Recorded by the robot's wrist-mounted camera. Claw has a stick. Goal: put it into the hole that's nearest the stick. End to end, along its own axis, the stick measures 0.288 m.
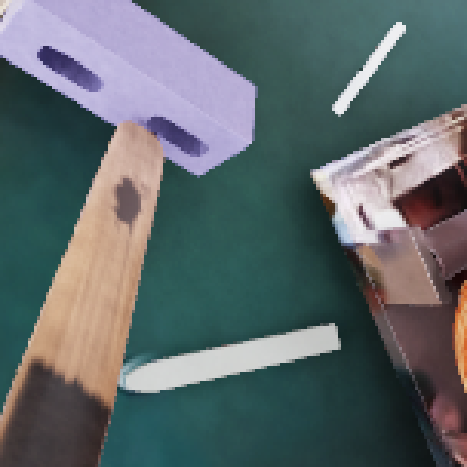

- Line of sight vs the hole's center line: 49 deg
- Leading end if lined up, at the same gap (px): (176, 137)
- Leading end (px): (144, 130)
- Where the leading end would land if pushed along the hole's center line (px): (144, 129)
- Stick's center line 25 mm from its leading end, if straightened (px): (133, 181)
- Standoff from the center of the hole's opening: 0.6 mm
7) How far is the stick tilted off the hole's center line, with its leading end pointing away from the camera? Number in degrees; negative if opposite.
9
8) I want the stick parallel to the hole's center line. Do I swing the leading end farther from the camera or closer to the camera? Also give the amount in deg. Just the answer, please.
9 deg closer
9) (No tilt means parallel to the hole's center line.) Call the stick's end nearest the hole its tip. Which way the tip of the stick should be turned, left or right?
It should be turned to the left.
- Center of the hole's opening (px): (177, 136)
